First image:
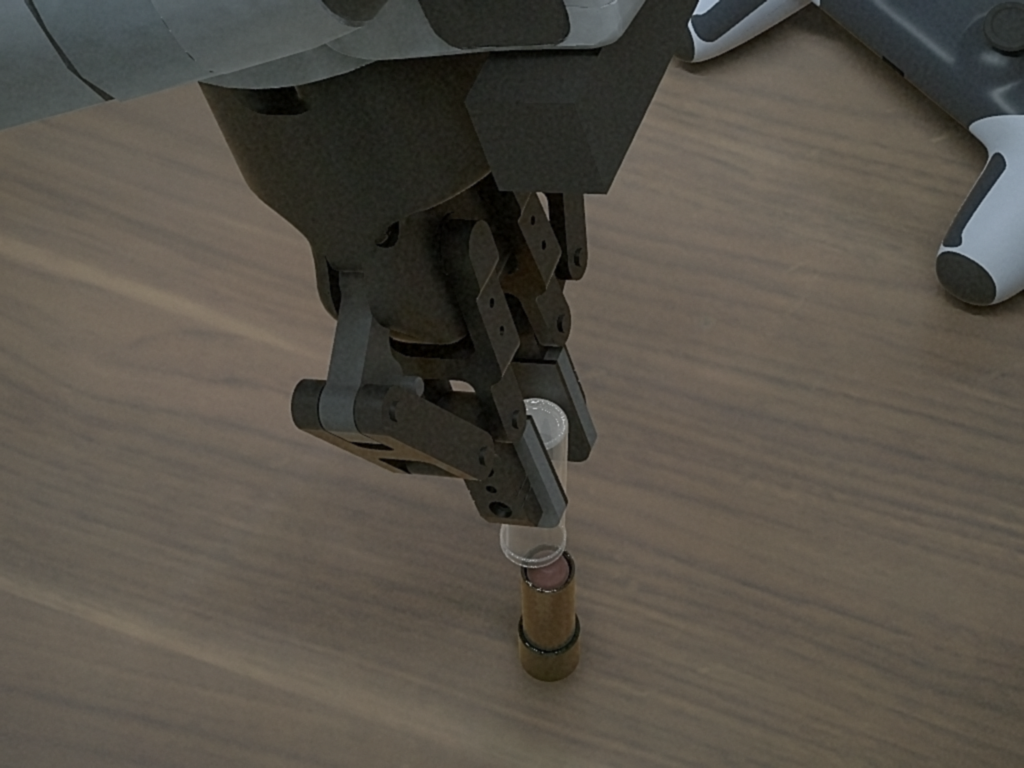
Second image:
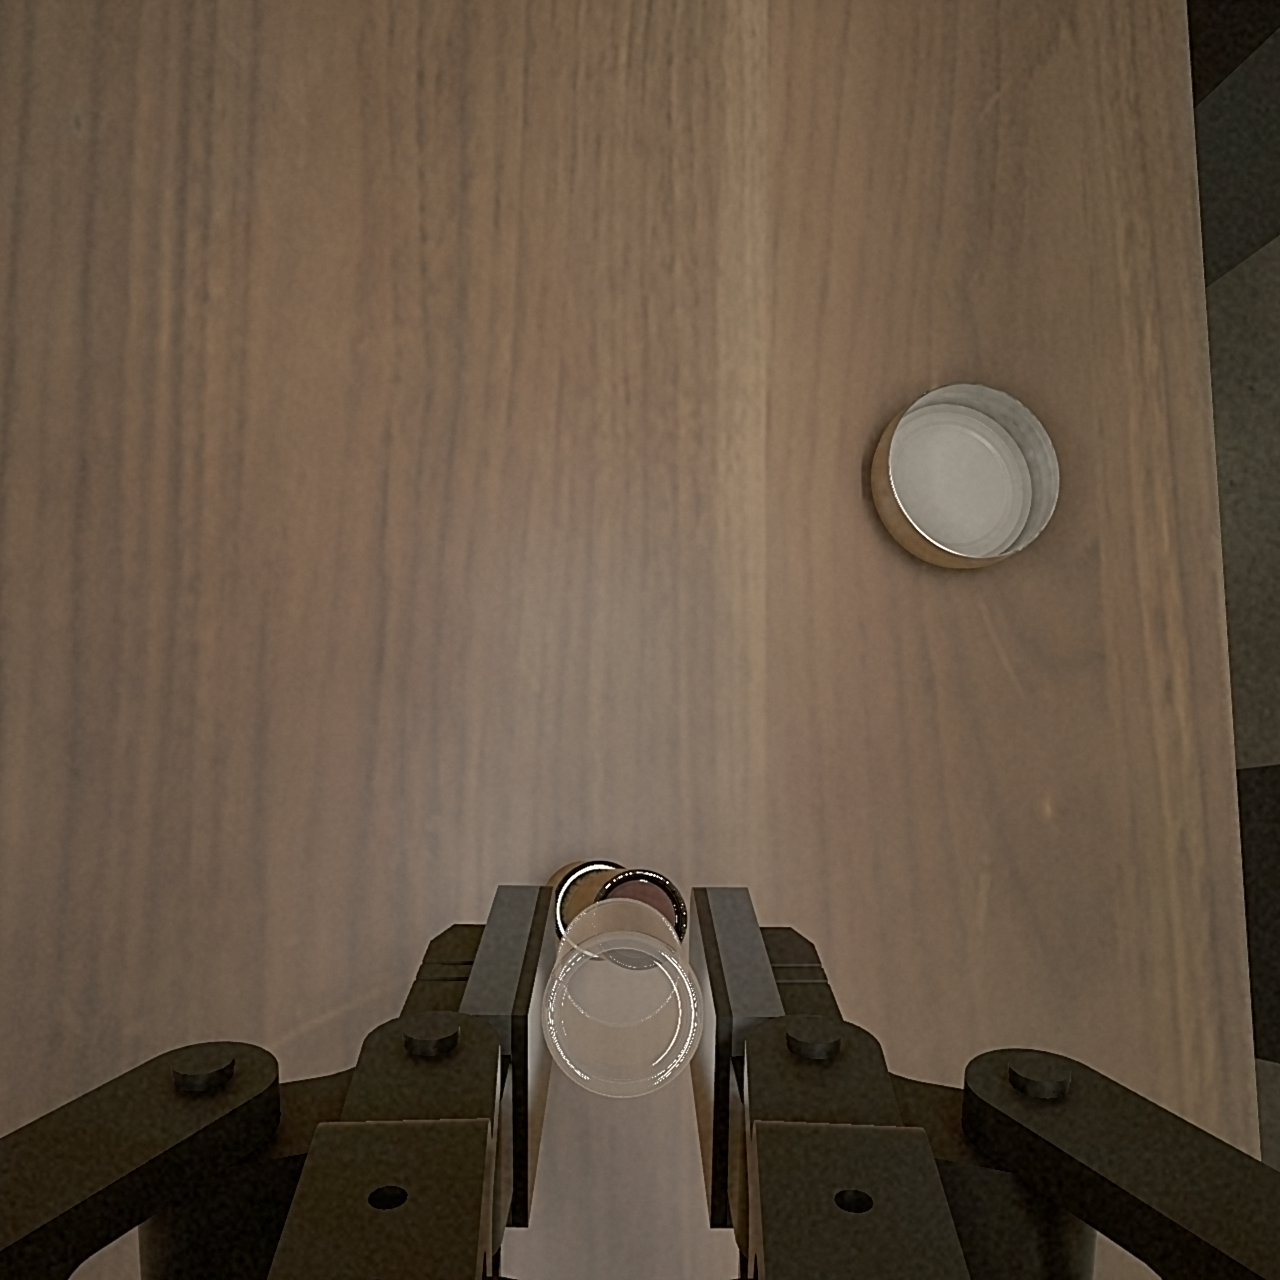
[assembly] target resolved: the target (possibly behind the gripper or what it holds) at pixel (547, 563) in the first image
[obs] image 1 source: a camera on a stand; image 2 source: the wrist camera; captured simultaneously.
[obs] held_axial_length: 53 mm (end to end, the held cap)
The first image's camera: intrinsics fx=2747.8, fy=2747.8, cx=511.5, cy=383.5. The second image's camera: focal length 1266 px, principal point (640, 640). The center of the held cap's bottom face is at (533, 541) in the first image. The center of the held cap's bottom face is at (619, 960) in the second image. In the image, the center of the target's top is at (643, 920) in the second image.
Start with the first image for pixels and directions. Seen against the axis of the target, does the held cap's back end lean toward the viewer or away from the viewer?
away

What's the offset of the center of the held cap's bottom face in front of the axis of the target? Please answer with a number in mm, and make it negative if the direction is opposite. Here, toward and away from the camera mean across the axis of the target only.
-6

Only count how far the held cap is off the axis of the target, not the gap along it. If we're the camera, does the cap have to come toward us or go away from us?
toward us

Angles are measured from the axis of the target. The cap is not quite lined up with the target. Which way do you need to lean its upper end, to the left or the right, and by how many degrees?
To the left, 1.6°
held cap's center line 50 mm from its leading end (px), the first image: (535, 429)
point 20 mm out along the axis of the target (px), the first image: (547, 530)
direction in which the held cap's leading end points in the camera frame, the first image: [-0.01, 0.63, 0.78]
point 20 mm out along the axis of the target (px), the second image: (671, 926)
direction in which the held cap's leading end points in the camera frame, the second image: [-0.02, 0.14, 0.99]
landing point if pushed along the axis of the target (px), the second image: (617, 959)
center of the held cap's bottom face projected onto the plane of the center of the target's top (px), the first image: (533, 544)

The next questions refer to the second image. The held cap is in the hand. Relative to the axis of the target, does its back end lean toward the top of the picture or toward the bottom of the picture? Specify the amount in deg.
down, 1.8°
